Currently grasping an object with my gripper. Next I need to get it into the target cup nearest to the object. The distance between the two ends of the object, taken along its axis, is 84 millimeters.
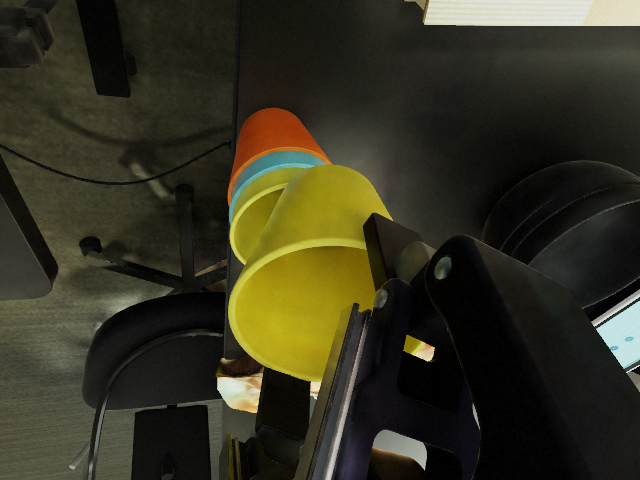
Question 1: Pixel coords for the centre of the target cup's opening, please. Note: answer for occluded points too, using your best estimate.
[294, 235]

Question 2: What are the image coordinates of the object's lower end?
[329, 208]

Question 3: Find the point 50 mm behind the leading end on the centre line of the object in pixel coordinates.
[330, 266]

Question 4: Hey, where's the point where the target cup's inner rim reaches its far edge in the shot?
[307, 271]

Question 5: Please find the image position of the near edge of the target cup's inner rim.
[279, 189]

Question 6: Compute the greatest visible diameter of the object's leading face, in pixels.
98 px

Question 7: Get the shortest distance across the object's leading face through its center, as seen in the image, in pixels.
84 px

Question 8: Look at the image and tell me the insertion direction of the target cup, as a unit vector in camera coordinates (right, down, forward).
[-0.20, -0.69, 0.70]

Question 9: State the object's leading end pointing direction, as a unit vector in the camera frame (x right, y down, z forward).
[0.01, -0.59, 0.81]

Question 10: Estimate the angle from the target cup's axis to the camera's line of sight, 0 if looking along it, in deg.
44 degrees

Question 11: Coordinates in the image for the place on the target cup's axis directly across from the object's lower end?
[297, 245]

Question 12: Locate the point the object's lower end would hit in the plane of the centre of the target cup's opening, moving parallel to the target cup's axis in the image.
[325, 199]

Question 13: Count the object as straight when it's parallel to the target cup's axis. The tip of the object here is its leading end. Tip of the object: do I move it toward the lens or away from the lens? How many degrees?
Toward the lens, 11°

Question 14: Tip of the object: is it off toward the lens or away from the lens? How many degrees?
Away from the lens, 11°

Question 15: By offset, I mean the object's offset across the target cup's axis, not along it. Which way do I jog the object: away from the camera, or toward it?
away

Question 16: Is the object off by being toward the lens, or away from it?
Toward the lens, 21 mm.

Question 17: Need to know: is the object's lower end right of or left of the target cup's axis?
right

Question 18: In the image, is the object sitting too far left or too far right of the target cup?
Right

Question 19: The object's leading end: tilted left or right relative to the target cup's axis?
right

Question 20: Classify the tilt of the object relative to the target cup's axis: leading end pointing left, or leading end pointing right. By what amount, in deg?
right, 10 degrees
